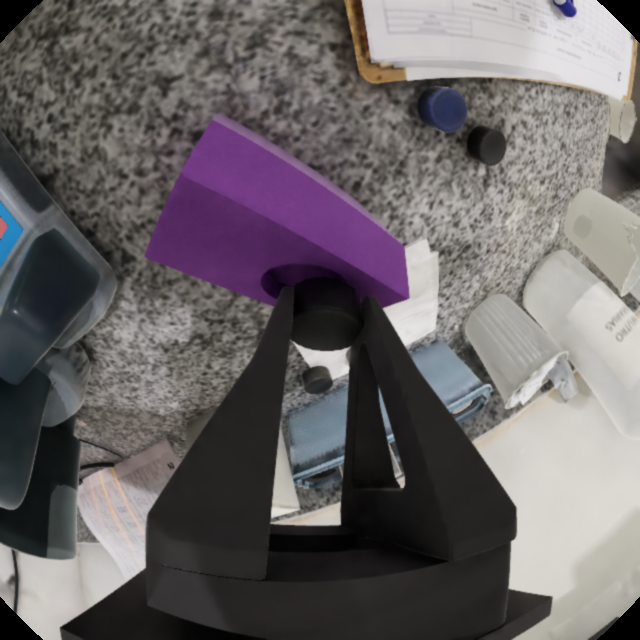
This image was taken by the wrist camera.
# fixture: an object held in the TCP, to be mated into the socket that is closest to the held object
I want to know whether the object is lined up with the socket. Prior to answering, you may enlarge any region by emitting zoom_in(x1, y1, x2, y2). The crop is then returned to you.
zoom_in(240, 190, 440, 390)
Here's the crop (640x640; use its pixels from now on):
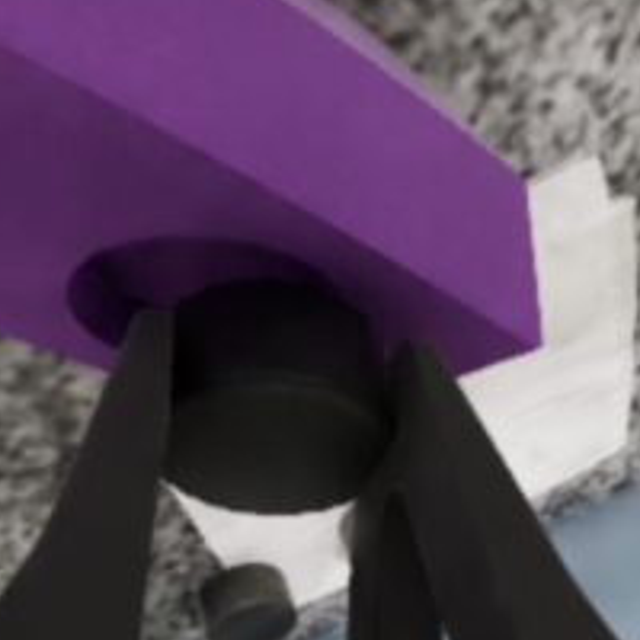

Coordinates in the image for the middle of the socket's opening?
(208, 313)

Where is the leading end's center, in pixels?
(267, 357)

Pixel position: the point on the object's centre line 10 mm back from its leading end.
(267, 432)

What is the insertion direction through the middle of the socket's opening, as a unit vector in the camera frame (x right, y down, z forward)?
[0.05, -0.92, 0.38]

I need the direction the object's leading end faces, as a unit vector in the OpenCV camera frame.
[0.01, -0.81, 0.58]

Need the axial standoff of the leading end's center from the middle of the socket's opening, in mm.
3.6 mm

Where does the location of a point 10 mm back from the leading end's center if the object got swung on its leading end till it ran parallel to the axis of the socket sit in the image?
(262, 442)

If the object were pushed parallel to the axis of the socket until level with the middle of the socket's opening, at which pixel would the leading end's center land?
(269, 328)

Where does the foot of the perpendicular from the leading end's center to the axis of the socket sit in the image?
(205, 342)

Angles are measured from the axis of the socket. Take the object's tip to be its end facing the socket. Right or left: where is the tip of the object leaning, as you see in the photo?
left

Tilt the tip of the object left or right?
Right

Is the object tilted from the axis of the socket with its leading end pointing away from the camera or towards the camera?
Away

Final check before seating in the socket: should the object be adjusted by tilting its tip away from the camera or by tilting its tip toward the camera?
It should be adjusted by tilting its tip 13° toward the camera.

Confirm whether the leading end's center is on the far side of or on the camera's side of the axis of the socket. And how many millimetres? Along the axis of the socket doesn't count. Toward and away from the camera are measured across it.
Far side, 2.5 mm

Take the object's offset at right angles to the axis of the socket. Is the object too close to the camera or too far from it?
Too far

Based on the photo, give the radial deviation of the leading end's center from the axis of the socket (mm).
7.3 mm
